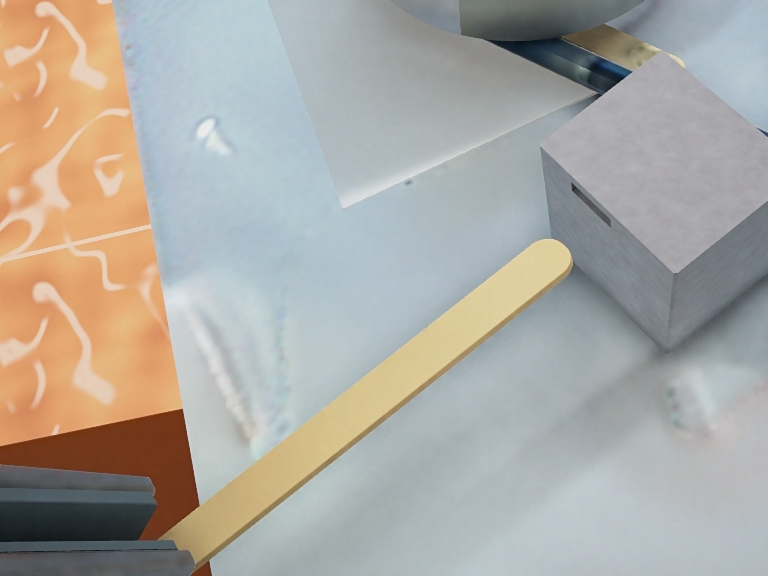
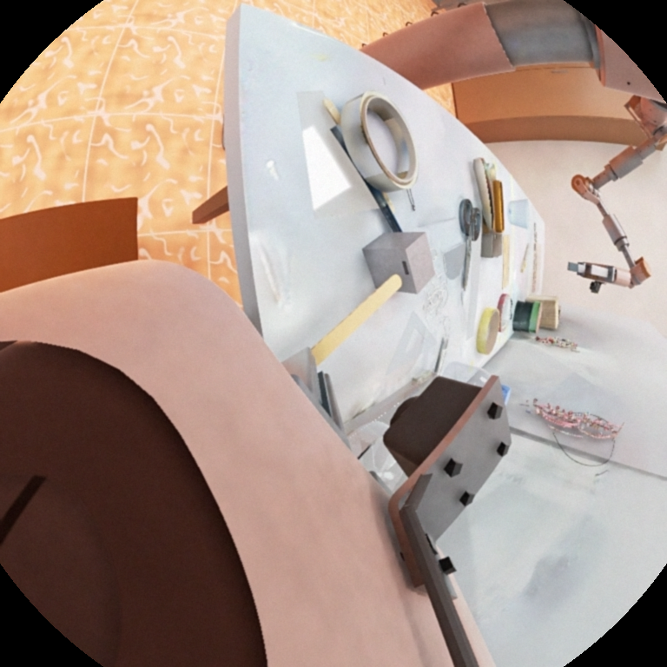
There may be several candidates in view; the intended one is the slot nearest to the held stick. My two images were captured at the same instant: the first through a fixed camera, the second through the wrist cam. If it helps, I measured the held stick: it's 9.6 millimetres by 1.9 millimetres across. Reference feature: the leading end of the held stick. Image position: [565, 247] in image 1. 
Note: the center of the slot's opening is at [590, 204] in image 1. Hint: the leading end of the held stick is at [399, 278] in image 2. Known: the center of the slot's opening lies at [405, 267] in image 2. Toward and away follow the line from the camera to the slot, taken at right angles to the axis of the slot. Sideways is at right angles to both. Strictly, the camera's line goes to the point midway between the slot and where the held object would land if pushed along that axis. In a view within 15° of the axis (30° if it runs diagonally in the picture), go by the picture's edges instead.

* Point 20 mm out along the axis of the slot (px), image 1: [509, 269]
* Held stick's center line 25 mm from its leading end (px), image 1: [461, 329]
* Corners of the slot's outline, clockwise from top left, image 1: [571, 181], [610, 219], [610, 228], [571, 190]
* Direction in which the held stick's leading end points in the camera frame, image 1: [0.79, -0.61, 0.08]
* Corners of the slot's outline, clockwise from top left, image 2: [401, 260], [405, 261], [409, 274], [405, 274]
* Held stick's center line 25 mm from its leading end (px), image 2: [378, 298]
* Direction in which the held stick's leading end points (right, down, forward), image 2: [0.67, -0.61, 0.42]
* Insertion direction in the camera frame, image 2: [0.66, -0.62, 0.43]
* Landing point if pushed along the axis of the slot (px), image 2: [406, 272]
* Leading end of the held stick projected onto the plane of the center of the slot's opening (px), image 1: [603, 217]

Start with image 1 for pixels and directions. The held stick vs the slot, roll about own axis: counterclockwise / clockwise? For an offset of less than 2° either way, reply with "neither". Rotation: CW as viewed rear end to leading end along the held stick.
Counterclockwise

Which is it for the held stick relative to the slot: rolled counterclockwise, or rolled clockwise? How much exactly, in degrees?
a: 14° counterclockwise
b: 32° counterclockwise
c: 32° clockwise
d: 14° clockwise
a

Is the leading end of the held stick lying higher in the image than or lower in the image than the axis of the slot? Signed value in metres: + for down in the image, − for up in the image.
+0.003

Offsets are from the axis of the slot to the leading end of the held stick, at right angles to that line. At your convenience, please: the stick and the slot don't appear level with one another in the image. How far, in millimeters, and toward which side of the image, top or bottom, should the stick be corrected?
Toward the top, 3 mm

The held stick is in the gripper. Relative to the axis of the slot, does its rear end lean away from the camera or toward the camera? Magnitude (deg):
Away, 1°

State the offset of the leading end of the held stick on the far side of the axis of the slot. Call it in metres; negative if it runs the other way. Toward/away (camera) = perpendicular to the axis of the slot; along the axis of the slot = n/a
-0.001

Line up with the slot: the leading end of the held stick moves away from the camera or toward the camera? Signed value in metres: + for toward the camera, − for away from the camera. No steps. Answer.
-0.001

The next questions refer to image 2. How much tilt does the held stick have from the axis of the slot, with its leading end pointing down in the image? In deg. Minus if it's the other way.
+1
